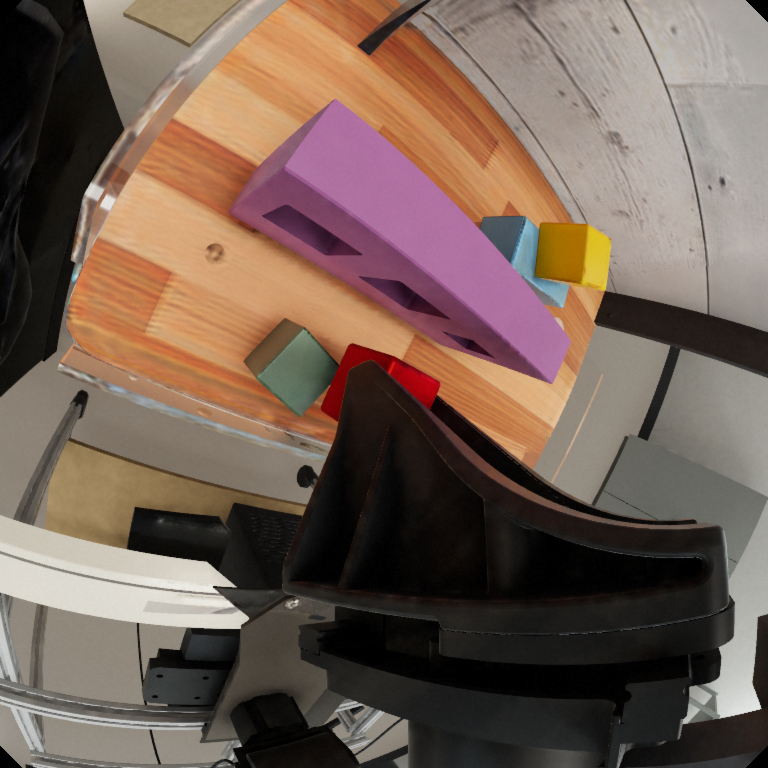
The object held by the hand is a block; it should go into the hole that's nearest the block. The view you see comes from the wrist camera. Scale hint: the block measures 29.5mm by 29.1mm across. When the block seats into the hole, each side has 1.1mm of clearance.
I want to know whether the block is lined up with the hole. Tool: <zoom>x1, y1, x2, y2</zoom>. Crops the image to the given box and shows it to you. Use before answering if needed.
<zoom>310, 240, 540, 470</zoom>
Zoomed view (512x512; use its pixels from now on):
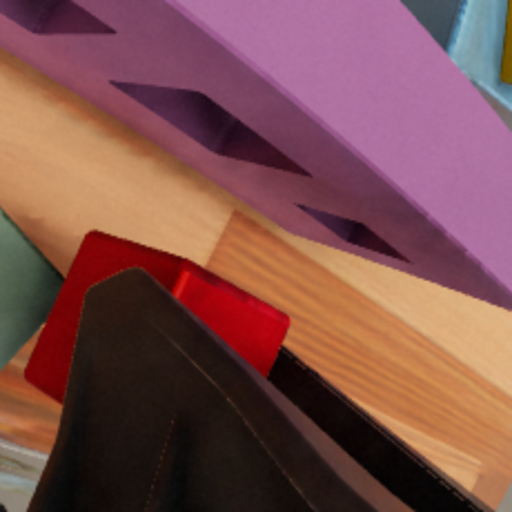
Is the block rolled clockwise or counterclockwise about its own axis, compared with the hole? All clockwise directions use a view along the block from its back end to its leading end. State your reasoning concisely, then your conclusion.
Across its leading end, its midline runs from [133, 240] to [241, 298]
Matched to the hole, that would run from [130, 239] to [244, 299]
So it's rolled about 3° clockwise
Answer: Clockwise
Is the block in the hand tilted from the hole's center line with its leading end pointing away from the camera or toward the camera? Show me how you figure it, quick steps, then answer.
If it were straight, the block would be seen about 88° from end-on
It's seen about 85° from end-on
Its back end leans 88 - 85 = 3° toward the camera, so its leading end points away from the camera
Answer: Away
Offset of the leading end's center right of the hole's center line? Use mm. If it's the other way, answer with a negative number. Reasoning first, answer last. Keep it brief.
Leading end at [190, 271], hole at [208, 127]
Gap along the axis ≈ 25.9 mm
Pushed straight in, it lands at [255, 143]
Its miss has a component of 49.6 px right
Scale that way ≈ 5.46 px/mm
Offset = 49.6 / 5.46 = 9.1 mm
Answer: 9.1
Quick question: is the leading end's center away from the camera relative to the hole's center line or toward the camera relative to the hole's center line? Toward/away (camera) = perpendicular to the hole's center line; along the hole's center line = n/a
Toward
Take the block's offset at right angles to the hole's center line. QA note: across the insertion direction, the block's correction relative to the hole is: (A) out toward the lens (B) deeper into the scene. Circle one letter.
B
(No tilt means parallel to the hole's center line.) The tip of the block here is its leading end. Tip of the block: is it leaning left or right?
Left.
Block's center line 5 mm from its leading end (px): [179, 296]
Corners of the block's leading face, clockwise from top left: [85, 225], [189, 257], [297, 318], [192, 281]
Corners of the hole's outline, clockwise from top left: [104, 80], [200, 91], [316, 178], [214, 153]
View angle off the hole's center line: 78°
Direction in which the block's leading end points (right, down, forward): [0.41, -0.91, 0.02]
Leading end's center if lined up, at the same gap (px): [145, 249]
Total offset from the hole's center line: 10.9 mm
